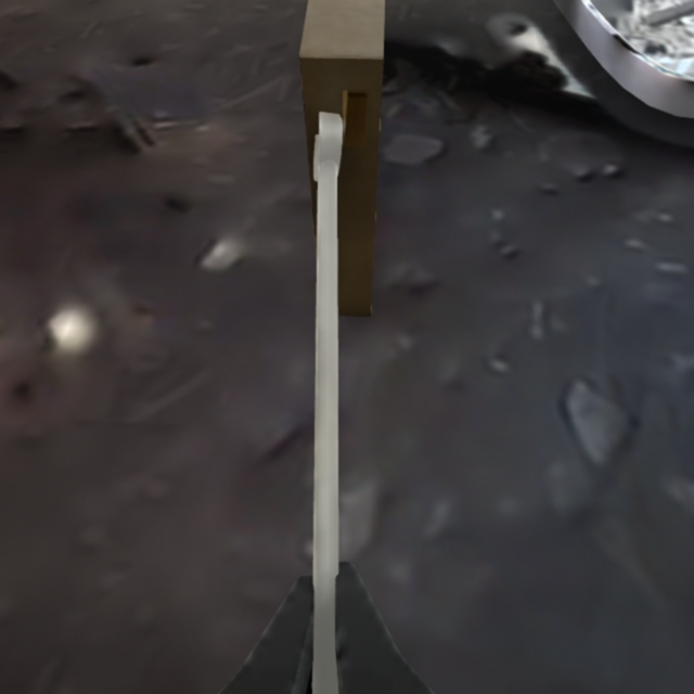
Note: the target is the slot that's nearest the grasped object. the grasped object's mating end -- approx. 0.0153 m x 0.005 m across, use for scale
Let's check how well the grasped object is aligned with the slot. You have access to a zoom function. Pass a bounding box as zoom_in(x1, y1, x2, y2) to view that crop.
zoom_in(170, 50, 470, 350)
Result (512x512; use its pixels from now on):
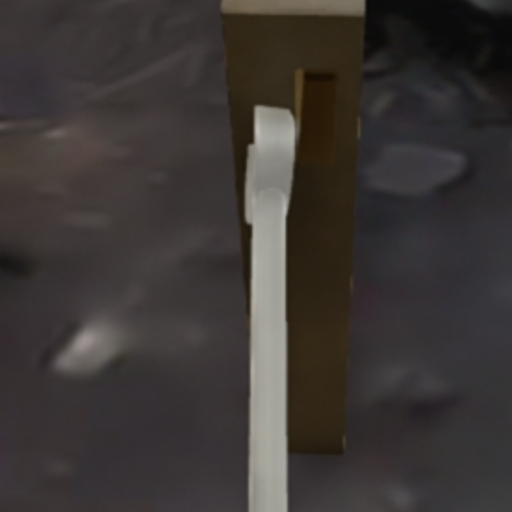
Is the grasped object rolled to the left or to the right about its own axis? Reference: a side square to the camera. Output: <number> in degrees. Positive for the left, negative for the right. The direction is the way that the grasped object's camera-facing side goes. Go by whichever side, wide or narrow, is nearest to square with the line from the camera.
-7.9
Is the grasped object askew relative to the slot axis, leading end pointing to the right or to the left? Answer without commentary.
left
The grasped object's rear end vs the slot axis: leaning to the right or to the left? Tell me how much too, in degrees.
right, 4.2 degrees
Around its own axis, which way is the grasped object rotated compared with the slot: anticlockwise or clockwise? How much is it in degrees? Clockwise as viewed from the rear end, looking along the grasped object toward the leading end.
clockwise, 10.6 degrees
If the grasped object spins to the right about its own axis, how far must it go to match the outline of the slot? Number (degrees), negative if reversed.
-10.6
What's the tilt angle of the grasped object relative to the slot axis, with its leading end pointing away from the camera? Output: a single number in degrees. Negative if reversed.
-10.0
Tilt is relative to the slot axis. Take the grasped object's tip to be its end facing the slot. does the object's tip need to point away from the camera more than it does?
yes
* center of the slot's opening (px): [315, 119]
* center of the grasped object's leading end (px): [269, 127]
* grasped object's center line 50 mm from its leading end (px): [267, 440]
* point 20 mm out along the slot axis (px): [308, 212]
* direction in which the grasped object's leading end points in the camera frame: [-0.01, -0.93, 0.37]
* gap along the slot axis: 3 mm
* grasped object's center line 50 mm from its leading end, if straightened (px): [240, 400]
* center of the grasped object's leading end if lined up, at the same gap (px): [314, 132]
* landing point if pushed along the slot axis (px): [270, 113]
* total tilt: 10.8 degrees
